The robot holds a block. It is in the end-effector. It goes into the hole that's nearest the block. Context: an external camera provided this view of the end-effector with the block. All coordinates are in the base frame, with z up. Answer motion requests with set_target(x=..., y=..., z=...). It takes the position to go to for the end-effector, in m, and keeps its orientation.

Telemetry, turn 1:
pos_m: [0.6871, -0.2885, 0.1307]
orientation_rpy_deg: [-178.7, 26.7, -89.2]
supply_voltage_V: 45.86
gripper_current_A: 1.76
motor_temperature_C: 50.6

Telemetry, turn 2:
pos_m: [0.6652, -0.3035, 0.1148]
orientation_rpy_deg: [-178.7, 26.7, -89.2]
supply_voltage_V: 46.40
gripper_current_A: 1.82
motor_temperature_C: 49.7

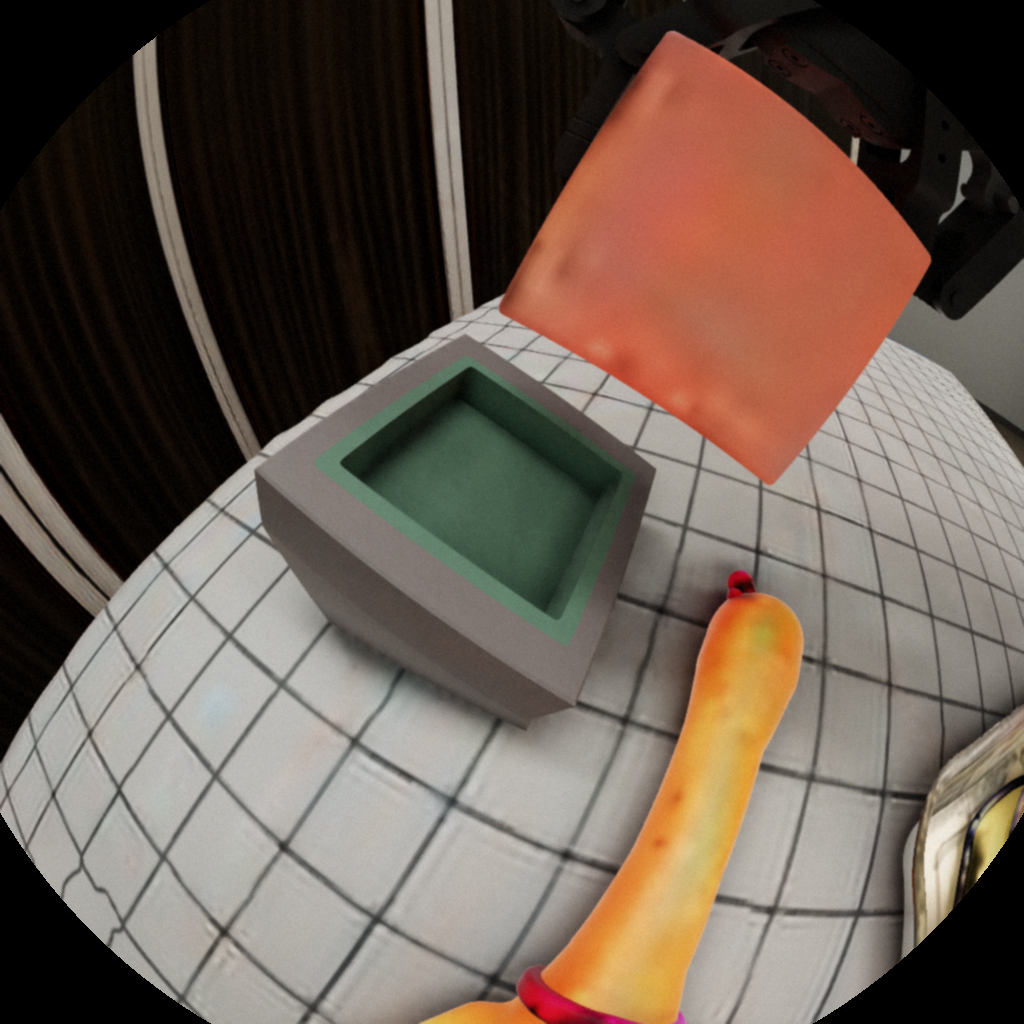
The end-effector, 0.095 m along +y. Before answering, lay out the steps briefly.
Now at [0.6652, -0.3035, 0.1148]
Move by [0.0000, 0.0950, 0.0000]
x: 0.6652 + 0.0000 = 0.6652
y: -0.3035 + 0.0950 = -0.2085
z: 0.1148 + 0.0000 = 0.1148
=> set_target(x=0.6652, y=-0.2085, z=0.1148)
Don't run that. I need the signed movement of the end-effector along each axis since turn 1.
[-0.0219, -0.0150, -0.0159]
